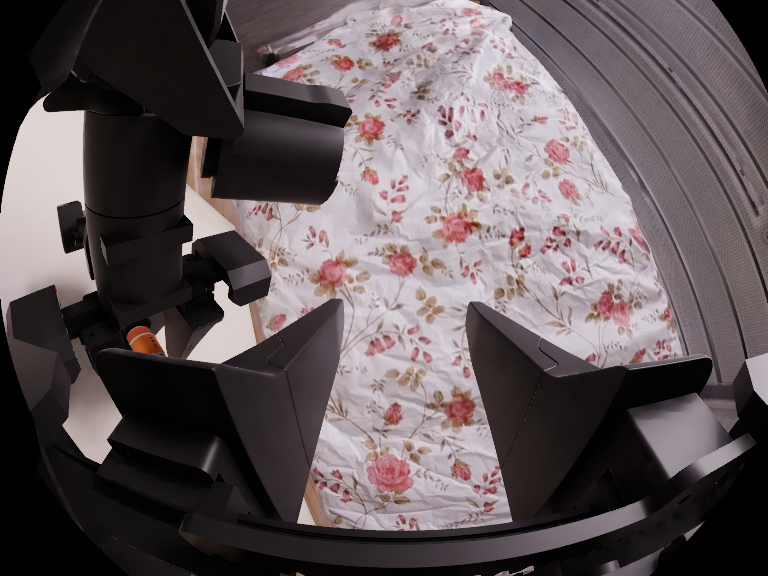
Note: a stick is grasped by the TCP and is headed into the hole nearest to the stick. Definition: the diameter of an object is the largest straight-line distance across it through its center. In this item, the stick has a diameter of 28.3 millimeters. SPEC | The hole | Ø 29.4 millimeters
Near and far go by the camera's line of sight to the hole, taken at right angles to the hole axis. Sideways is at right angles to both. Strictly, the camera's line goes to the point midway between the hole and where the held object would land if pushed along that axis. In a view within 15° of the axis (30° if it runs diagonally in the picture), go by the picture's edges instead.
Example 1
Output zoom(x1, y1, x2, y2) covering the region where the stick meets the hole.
zoom(90, 280, 190, 380)
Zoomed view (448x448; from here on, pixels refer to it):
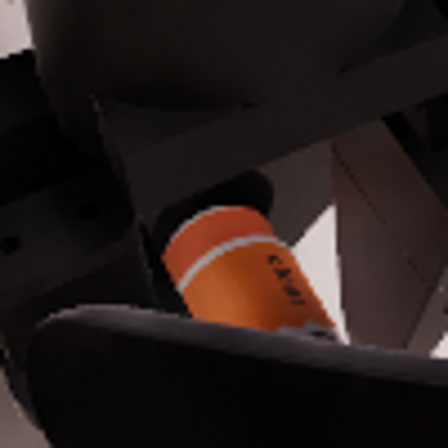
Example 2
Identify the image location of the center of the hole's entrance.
(212, 218)
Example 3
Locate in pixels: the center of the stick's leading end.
(211, 245)
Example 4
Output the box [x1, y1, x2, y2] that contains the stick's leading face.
[160, 201, 261, 288]
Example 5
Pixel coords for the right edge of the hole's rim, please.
(272, 184)
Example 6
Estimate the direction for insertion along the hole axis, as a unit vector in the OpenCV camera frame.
[-0.69, -0.70, 0.18]
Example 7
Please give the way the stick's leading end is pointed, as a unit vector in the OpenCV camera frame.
[-0.73, -0.63, 0.25]
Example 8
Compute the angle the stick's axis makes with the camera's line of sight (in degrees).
53
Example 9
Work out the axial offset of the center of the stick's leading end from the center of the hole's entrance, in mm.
6.0
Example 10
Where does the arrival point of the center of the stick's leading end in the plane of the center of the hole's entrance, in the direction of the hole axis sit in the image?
(199, 222)
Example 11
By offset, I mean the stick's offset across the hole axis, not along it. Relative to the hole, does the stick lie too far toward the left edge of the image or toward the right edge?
It lies too far toward the left edge.
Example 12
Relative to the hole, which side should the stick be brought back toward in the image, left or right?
Right
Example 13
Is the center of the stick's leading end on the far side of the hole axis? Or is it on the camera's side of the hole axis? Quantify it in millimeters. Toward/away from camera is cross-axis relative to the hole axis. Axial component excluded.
1.2 mm to the camera's side
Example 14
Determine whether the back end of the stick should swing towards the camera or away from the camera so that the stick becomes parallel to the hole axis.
Away
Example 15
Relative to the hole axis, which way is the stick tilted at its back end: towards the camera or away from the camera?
Towards
